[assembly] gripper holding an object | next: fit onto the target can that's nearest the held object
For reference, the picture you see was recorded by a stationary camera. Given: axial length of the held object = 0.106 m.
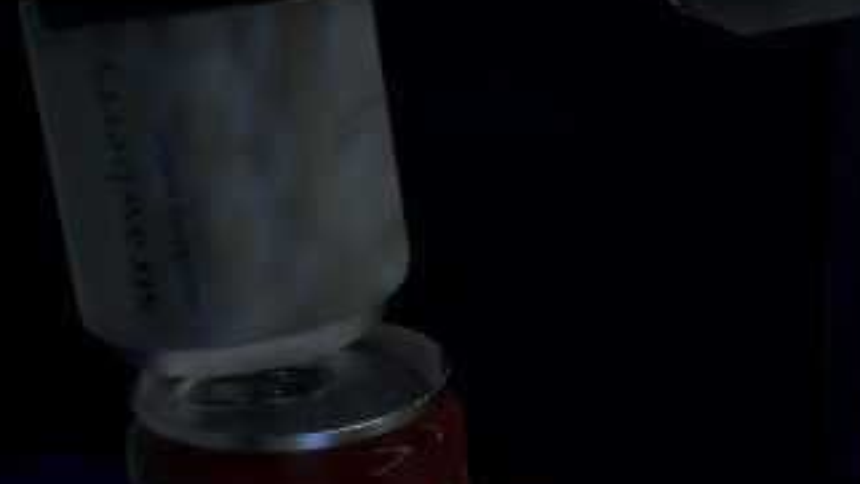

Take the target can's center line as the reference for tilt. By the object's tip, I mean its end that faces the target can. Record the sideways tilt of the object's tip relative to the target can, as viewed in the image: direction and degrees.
Right, 5°
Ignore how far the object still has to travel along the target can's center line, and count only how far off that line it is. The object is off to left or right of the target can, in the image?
Left
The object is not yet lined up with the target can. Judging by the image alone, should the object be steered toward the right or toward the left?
Toward the right
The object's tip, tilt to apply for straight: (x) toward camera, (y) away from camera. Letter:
y
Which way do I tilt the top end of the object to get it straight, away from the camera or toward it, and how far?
Toward the camera, 3 degrees
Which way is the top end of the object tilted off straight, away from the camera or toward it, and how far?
Away from the camera, 3 degrees
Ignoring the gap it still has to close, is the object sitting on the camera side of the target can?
No
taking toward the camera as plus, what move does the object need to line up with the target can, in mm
+15.0 mm
